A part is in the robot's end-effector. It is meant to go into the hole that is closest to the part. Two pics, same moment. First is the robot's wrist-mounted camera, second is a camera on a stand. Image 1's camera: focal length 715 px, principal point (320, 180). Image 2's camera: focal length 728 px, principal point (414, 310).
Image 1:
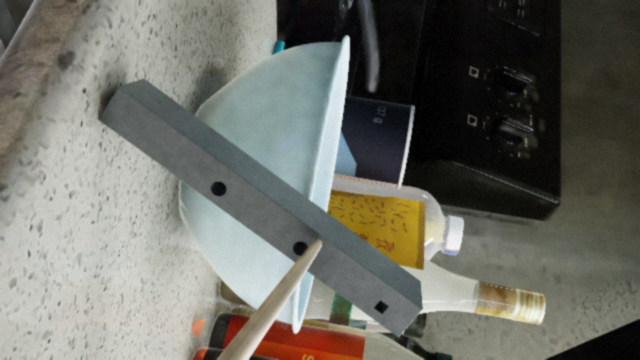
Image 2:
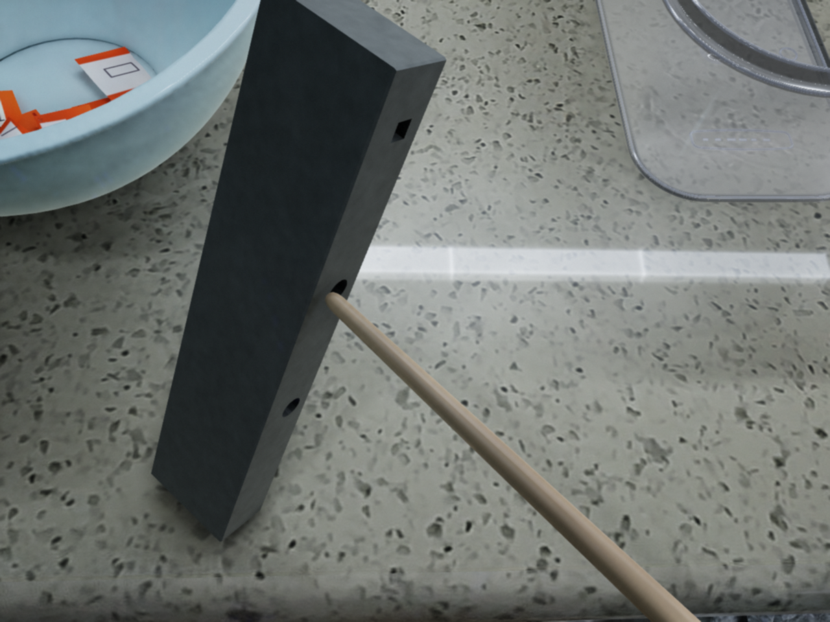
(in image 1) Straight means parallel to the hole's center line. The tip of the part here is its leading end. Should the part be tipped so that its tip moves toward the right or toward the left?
Its tip should move toward the left.
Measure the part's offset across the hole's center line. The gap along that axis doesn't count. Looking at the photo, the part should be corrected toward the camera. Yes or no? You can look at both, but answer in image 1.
No
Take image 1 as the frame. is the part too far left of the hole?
no
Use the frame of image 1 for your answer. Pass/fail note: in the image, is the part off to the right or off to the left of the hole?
Off to the right
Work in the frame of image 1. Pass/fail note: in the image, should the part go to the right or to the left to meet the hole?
To the left
